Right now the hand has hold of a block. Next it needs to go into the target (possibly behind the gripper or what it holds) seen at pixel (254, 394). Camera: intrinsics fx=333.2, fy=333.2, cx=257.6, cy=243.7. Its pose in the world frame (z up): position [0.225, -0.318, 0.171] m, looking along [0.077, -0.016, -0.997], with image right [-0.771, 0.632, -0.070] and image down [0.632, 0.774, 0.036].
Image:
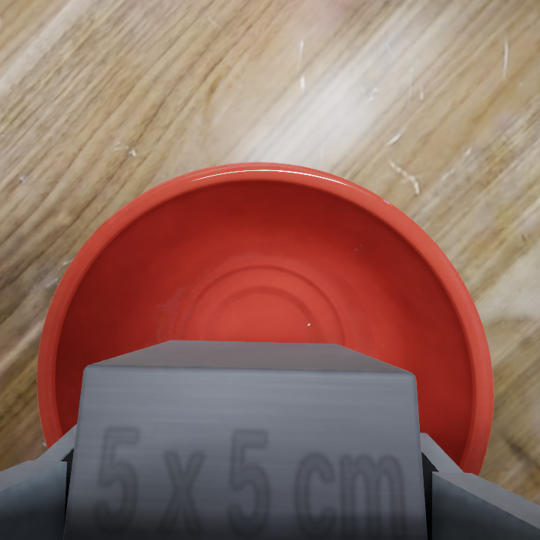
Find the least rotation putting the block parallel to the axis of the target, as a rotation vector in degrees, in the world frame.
[-8, 12, 0]
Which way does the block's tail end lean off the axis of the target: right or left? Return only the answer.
Right
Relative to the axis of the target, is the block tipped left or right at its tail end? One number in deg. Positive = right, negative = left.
2
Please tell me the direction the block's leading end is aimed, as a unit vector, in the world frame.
[0.20, 0.14, -0.97]
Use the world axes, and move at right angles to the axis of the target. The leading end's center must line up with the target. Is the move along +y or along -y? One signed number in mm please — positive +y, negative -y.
-2.8
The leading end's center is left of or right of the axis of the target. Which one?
Right
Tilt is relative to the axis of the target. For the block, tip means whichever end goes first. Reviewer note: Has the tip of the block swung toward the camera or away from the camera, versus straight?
The tip has swung 14° away from the camera.
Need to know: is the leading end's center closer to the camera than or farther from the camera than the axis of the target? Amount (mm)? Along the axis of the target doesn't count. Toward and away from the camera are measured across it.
Farther, 2.8 mm
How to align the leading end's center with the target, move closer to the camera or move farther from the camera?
Closer
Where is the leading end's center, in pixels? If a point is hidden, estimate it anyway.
(251, 434)
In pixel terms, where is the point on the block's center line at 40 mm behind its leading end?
(247, 511)
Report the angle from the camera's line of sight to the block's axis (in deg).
18 deg
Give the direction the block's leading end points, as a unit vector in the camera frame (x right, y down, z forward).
[0.00, 0.20, 0.98]
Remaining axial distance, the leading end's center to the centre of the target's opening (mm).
18.4 mm
